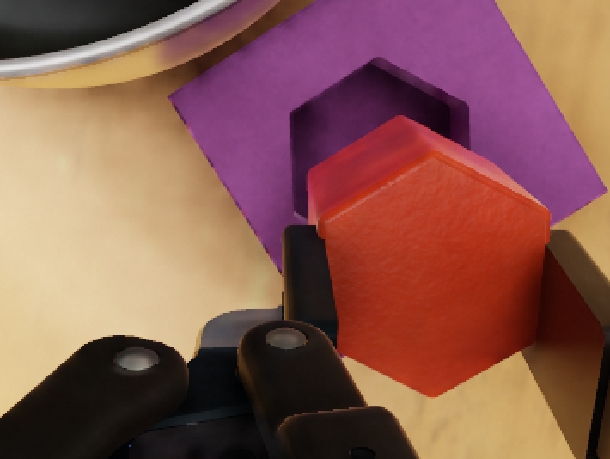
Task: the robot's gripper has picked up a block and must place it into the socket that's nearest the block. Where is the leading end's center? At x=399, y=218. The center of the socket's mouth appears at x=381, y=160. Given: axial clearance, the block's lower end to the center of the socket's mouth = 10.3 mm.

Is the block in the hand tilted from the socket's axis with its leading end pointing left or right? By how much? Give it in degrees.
right, 2°
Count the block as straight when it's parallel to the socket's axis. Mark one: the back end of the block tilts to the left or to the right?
left
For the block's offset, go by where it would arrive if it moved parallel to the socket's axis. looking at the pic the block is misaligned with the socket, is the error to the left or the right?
to the right
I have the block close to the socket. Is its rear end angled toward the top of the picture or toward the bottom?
Bottom
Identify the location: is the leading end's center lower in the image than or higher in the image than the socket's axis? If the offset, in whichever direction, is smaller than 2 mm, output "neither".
lower
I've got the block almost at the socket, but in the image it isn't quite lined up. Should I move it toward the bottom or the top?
top
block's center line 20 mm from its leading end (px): x=415, y=245
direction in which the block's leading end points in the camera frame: [0.03, -0.25, 0.97]
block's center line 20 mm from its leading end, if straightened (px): x=420, y=229
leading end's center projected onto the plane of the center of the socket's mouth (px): x=390, y=213
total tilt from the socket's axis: 9°
